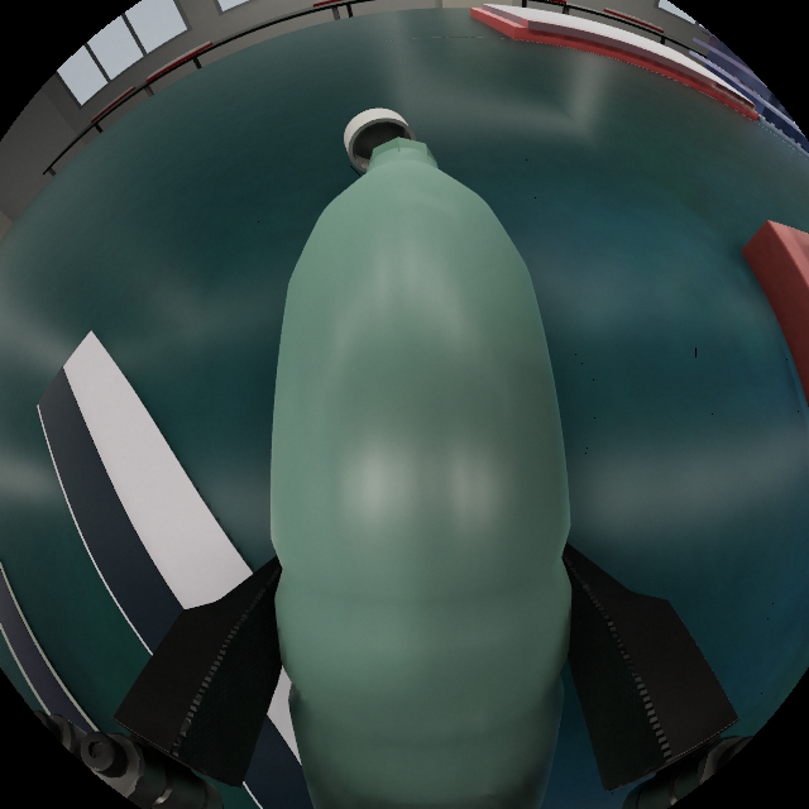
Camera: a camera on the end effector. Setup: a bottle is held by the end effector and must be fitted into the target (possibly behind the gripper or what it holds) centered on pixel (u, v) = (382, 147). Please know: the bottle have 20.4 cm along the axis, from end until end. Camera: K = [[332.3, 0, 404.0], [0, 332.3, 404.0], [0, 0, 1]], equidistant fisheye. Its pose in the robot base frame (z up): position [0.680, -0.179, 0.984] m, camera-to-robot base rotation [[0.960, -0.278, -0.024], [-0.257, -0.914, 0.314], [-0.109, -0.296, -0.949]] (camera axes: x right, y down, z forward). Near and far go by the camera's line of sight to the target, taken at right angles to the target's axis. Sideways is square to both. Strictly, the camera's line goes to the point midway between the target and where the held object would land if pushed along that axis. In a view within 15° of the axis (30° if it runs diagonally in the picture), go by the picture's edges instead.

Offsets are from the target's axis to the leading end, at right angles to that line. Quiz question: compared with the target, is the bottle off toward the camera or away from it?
Toward it

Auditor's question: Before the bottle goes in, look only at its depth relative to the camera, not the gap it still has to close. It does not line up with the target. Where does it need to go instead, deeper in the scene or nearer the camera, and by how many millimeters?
Deeper in the scene, 6.5 mm

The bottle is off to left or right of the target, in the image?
Right

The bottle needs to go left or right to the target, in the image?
Left

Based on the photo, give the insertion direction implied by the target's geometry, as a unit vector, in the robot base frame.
[0.00, 1.00, 0.00]
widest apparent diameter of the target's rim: 60 px
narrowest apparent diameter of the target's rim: 48 px
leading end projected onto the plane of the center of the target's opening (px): (383, 133)

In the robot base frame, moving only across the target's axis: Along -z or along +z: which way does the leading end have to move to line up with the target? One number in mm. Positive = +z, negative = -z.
-7.2
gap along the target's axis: 31.6 mm

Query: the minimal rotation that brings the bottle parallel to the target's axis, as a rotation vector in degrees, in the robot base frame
[-1, 0, 13]
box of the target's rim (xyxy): [352, 121, 411, 171]

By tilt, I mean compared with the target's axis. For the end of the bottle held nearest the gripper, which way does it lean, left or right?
left
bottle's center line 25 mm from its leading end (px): (404, 206)
